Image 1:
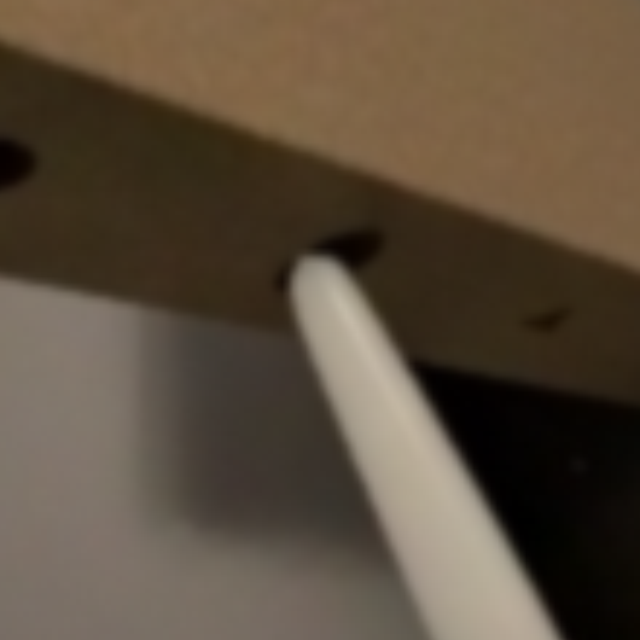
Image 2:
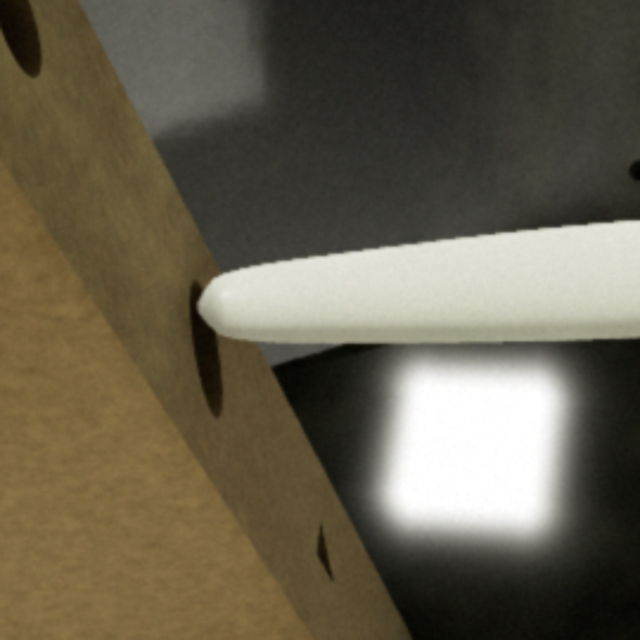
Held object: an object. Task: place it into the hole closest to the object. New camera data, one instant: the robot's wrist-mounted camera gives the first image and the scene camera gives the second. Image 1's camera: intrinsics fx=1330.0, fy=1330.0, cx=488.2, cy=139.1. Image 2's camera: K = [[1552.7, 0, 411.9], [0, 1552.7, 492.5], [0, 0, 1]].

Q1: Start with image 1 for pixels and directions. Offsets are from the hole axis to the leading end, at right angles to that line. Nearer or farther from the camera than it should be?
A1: nearer

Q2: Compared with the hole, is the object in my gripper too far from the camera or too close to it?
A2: It's too close to the camera.

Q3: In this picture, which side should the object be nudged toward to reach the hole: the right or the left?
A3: It should be nudged toward the right.

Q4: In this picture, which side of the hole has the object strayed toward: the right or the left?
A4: It has strayed toward the left.

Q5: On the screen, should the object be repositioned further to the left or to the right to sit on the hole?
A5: It should be repositioned further to the right.

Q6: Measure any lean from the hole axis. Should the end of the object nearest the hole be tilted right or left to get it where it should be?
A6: right

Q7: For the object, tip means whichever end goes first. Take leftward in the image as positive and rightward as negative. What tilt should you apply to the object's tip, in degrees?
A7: -14°

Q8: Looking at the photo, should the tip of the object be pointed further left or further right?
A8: It should be pointed further right.

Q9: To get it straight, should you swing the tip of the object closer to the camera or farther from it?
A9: farther
